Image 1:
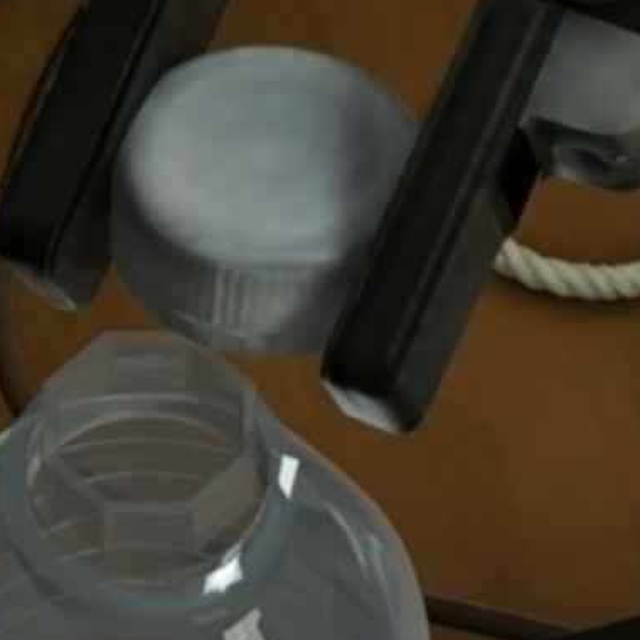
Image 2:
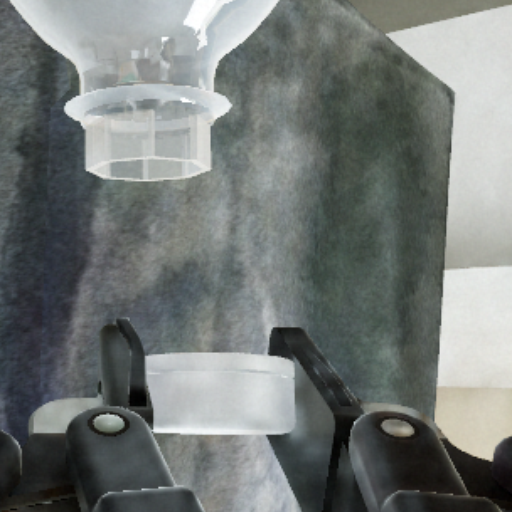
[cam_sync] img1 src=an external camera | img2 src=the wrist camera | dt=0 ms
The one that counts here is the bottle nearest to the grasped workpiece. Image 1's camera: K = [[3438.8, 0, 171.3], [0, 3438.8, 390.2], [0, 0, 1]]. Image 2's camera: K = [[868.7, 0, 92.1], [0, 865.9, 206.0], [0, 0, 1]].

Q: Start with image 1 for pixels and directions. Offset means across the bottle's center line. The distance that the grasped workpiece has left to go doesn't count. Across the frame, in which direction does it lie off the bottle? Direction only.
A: right
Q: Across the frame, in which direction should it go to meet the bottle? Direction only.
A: left
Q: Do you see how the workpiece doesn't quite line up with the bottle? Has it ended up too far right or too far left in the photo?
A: It's ended up too far right.
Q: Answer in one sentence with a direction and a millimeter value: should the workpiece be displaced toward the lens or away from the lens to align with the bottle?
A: It should be displaced 2.5 mm away from the lens.
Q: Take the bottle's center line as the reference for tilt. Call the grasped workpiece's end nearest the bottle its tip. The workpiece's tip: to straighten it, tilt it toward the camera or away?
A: Away, by 7°.
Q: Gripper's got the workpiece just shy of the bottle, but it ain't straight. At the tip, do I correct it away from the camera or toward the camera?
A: Away
